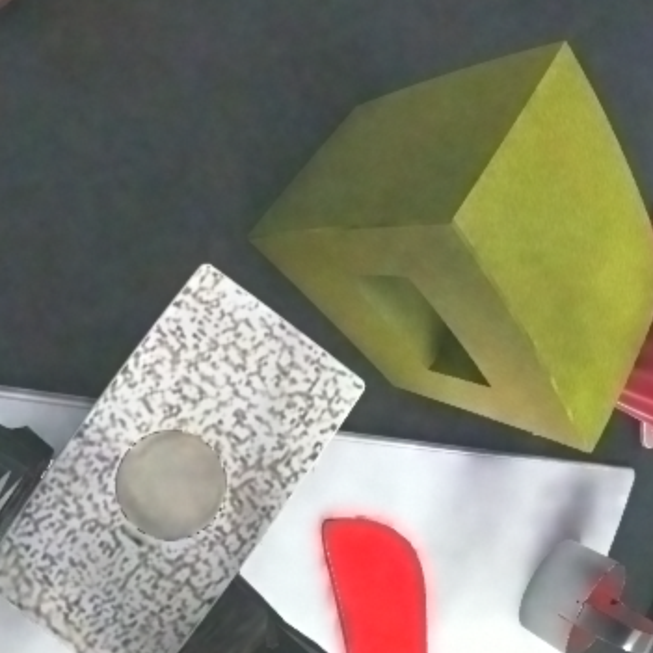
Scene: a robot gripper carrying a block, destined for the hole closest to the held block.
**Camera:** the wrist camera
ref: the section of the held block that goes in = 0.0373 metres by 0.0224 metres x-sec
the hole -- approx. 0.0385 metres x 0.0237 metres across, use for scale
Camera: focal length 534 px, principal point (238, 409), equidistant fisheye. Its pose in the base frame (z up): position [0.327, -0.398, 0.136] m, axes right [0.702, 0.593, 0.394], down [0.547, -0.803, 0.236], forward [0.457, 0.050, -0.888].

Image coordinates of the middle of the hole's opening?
(420, 330)
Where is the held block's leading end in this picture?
(273, 332)
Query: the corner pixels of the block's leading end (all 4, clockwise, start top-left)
(204, 259), (369, 383), (326, 390), (190, 289)
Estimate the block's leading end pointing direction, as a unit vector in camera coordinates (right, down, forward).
[0.56, -0.82, 0.13]
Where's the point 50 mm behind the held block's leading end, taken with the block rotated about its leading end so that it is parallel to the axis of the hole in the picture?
(121, 538)
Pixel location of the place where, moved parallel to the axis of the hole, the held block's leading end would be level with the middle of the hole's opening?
(342, 239)
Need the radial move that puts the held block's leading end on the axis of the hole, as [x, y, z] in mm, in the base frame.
[30.4, 0.0, -0.8]
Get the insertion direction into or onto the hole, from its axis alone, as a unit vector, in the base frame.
[0.00, 1.00, 0.00]
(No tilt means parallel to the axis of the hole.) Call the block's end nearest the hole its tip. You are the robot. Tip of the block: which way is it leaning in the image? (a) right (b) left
b
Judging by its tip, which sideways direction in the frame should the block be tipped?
Right
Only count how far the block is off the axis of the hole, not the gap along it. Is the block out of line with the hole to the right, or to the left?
left
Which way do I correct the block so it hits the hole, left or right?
right
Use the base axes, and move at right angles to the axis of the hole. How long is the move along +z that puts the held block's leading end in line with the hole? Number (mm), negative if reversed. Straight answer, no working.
-0.8
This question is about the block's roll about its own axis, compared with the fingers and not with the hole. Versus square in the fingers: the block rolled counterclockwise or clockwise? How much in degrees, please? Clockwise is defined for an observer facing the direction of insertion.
Counterclockwise, 10°
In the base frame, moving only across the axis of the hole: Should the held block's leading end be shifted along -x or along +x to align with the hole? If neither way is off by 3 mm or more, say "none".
+x
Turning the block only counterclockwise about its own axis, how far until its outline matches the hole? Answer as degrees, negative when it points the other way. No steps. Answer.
-19
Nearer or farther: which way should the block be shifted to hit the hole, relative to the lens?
Farther
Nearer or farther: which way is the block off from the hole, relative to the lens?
Nearer
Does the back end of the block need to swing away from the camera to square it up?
Yes
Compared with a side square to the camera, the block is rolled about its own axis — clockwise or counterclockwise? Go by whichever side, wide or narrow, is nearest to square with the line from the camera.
Clockwise
